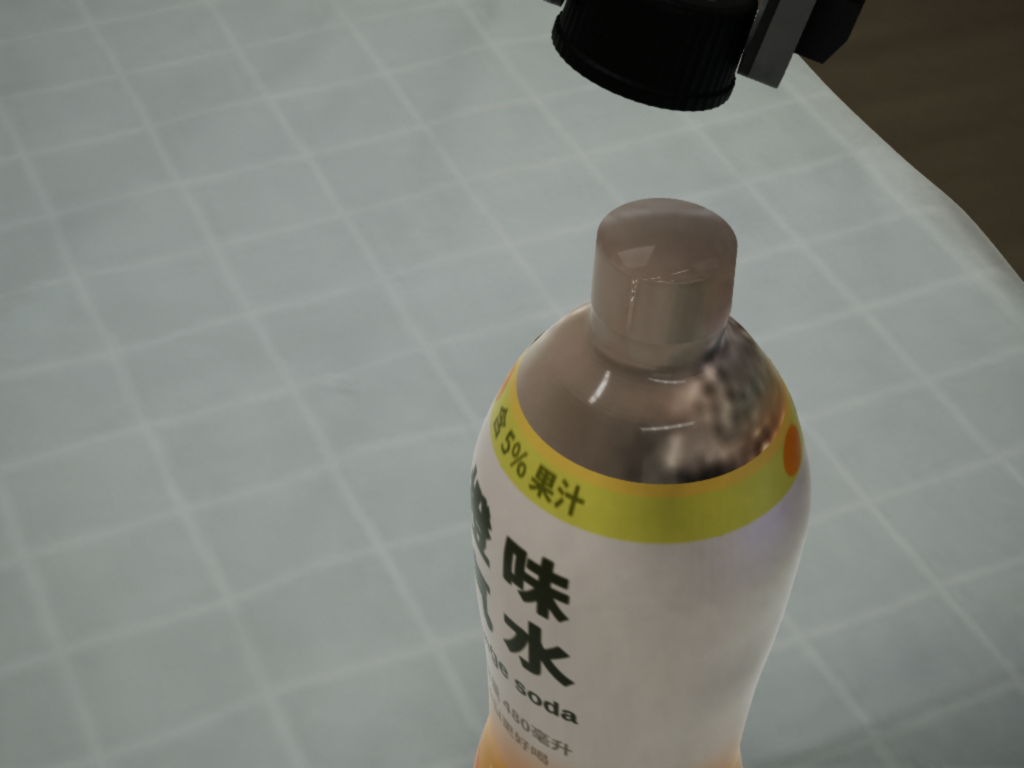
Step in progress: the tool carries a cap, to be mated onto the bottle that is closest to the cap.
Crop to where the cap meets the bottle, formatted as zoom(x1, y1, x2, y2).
zoom(430, 0, 860, 430)
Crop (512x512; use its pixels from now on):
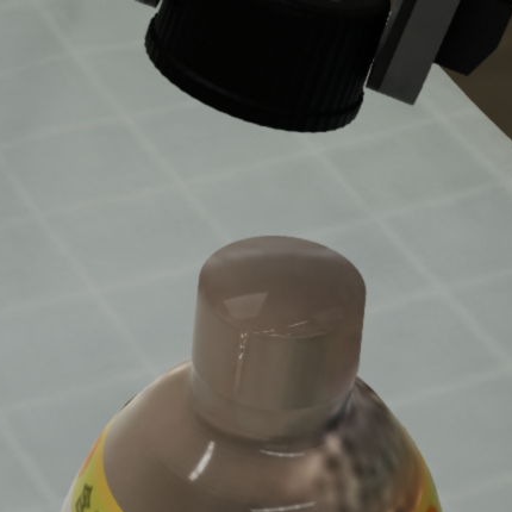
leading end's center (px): (251, 75)
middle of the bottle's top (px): (282, 285)
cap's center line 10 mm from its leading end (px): (275, 8)
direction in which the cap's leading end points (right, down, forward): [-0.29, 0.79, 0.55]
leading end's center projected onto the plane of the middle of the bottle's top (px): (228, 301)
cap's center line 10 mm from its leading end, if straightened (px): (257, 10)

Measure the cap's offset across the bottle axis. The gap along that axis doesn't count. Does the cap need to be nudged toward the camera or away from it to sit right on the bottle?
Away from it

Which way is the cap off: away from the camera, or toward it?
toward

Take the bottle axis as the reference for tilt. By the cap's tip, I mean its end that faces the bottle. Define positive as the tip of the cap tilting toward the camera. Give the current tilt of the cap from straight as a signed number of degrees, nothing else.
9

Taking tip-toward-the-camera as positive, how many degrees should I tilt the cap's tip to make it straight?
-9 degrees

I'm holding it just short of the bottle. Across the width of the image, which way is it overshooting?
To the left.

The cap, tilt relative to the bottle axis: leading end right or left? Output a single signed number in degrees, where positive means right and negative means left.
-13

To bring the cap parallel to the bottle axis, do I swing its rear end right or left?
left
